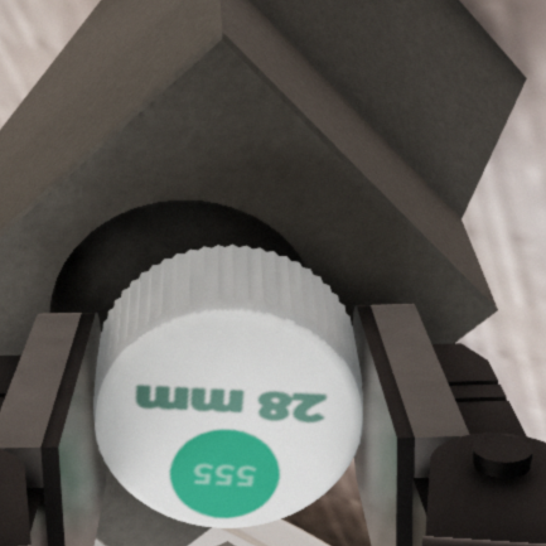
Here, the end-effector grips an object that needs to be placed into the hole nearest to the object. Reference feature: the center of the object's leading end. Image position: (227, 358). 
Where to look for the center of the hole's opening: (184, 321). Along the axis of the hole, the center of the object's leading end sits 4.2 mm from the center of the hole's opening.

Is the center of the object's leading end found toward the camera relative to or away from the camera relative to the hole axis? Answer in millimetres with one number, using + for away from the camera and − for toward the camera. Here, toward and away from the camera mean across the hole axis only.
2.8
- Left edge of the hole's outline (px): (49, 324)
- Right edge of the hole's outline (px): (319, 317)
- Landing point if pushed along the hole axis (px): (226, 339)
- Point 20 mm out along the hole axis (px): (184, 418)
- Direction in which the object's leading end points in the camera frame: [-0.01, -0.43, 0.90]
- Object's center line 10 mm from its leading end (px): (229, 406)
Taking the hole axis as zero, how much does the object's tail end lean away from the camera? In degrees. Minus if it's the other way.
0
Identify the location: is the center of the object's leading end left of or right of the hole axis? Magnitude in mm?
5.1 mm right
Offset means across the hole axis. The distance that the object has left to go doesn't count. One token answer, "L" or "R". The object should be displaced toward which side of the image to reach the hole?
L
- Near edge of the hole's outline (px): (180, 200)
